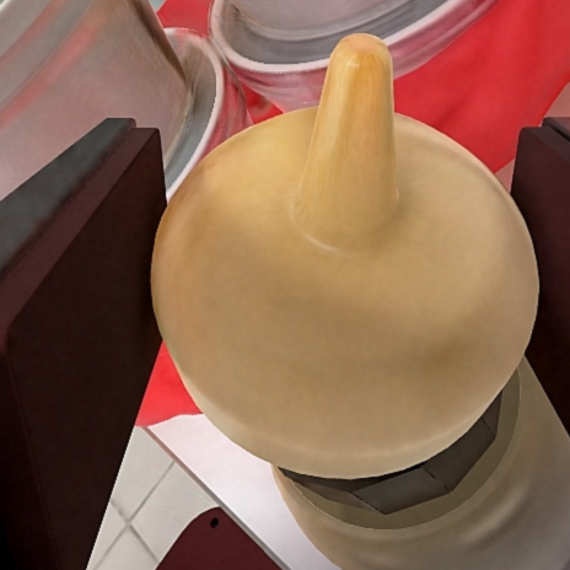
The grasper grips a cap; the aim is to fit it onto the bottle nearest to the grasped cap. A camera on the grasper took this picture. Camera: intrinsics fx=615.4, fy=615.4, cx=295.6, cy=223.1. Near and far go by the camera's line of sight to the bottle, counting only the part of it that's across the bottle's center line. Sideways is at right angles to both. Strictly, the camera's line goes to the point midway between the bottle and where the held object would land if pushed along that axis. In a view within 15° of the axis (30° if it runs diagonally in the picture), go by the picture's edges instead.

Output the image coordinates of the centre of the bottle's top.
[350, 352]
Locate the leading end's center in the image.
[337, 303]
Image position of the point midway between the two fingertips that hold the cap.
[336, 218]
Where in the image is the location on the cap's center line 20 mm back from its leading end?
[346, 214]
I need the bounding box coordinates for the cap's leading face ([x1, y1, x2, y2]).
[170, 171, 508, 481]
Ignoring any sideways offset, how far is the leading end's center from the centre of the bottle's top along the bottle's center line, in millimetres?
11 mm
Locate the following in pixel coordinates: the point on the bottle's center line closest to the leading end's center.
[316, 317]
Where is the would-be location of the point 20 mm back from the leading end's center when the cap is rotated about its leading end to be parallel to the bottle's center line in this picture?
[260, 216]
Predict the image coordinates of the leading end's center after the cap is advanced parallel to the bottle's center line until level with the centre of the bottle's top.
[369, 339]
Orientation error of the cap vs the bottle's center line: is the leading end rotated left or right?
left
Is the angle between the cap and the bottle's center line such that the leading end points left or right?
left
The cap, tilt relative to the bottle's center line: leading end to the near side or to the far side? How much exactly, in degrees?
far side, 19 degrees
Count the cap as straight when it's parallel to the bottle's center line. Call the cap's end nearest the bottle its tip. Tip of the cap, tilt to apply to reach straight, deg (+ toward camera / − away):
19°
